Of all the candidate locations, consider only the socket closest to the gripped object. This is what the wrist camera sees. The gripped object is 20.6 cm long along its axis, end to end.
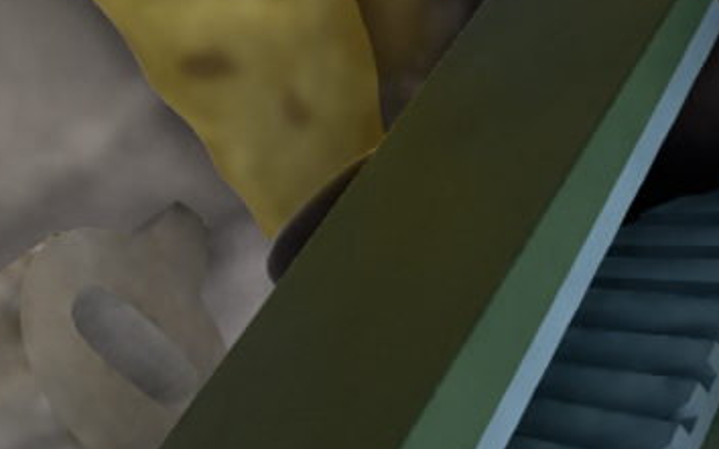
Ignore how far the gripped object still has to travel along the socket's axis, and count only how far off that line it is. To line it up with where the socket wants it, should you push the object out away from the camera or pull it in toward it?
Pull in

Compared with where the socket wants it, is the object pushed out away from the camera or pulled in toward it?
Pushed out

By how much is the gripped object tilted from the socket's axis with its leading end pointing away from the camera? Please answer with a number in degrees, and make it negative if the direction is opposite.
5

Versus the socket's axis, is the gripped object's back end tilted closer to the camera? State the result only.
yes

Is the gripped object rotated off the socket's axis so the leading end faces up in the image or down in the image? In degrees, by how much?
up, 4 degrees

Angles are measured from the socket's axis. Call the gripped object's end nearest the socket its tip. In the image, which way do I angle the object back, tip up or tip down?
Tip down
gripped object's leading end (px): [283, 283]
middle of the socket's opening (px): [139, 349]
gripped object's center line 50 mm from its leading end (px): [676, 105]
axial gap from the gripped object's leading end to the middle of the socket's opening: 0.0207 m
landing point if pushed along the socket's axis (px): [165, 350]
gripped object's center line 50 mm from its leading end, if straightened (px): [665, 67]
